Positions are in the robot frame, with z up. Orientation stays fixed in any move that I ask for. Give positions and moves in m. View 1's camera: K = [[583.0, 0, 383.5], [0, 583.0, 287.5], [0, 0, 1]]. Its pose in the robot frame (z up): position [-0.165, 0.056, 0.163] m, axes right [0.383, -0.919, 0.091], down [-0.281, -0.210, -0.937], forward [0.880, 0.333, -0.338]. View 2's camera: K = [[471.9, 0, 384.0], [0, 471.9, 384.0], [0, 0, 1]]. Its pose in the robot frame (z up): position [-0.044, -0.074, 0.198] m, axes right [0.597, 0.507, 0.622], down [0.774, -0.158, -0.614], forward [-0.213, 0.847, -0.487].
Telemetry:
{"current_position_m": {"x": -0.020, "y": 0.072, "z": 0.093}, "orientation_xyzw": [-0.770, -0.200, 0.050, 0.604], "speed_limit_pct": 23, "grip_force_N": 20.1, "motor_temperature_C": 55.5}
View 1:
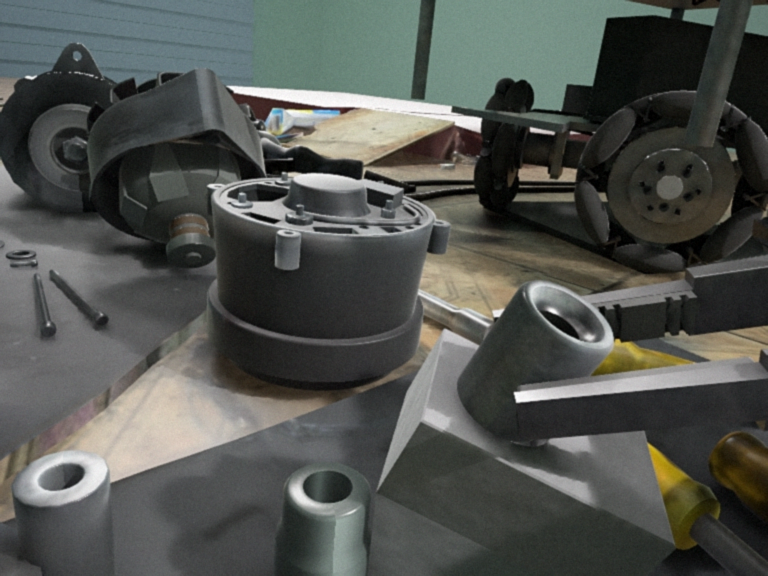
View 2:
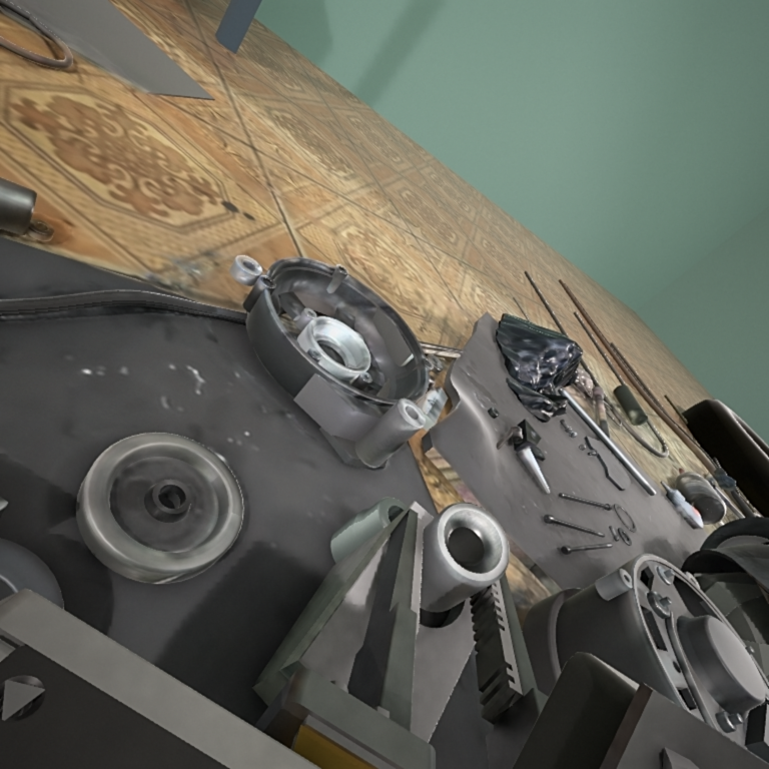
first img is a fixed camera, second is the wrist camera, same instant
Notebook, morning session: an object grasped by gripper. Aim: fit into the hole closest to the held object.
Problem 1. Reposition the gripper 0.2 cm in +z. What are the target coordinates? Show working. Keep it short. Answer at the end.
Now at {"x": -0.020, "y": 0.072, "z": 0.093}
Move by {"x": 0.000, "y": 0.000, "z": 0.002}
x: -0.020 + 0.000 = -0.020
y: 0.072 + 0.000 = 0.072
z: 0.093 + 0.002 = 0.095
Answer: {"x": -0.020, "y": 0.072, "z": 0.095}
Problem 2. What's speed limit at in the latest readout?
23%
